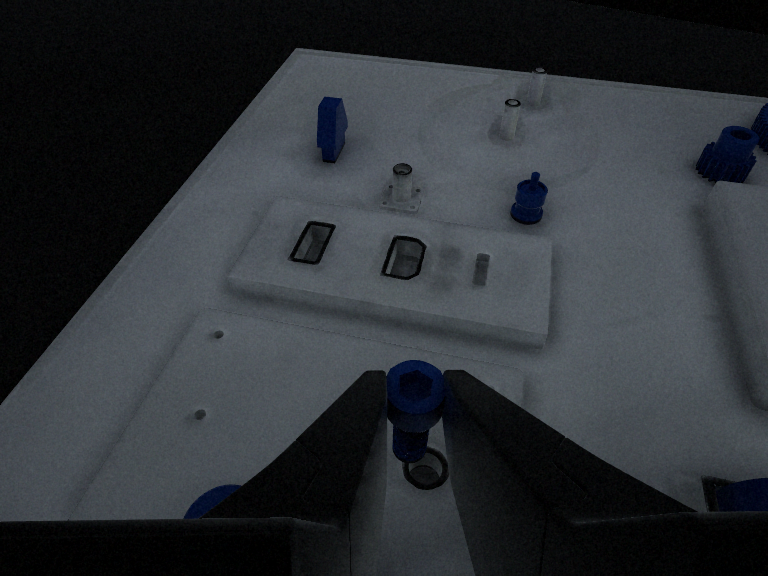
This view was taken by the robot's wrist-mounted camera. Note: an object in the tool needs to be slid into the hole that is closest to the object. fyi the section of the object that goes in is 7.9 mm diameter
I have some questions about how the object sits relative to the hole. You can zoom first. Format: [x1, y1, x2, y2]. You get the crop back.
[330, 330, 530, 530]
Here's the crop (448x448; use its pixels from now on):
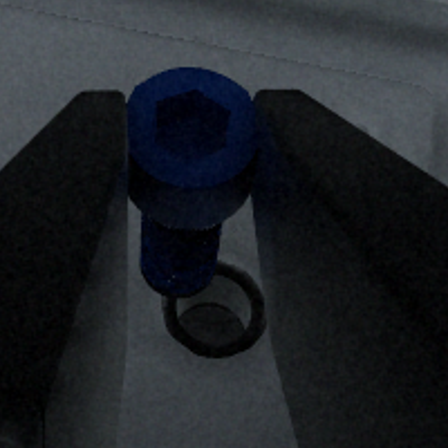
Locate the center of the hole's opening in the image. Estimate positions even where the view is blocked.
[213, 307]
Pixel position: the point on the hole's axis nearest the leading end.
[226, 210]
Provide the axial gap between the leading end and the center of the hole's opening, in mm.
24.1 mm
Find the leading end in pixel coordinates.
[177, 263]
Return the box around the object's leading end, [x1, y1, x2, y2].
[140, 228, 215, 300]
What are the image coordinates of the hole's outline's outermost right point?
[251, 312]
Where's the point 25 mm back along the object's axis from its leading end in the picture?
[189, 140]
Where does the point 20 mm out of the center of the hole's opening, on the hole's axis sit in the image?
[223, 228]
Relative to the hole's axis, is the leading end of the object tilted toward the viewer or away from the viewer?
Away
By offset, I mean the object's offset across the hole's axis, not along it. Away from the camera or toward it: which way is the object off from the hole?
toward
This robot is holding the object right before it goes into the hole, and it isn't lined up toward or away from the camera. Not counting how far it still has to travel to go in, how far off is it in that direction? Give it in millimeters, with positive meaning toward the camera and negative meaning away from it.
+6.9 mm
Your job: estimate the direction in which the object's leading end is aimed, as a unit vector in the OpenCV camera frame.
[-0.01, 0.66, 0.75]
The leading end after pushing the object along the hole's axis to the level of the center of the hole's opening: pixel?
[171, 357]
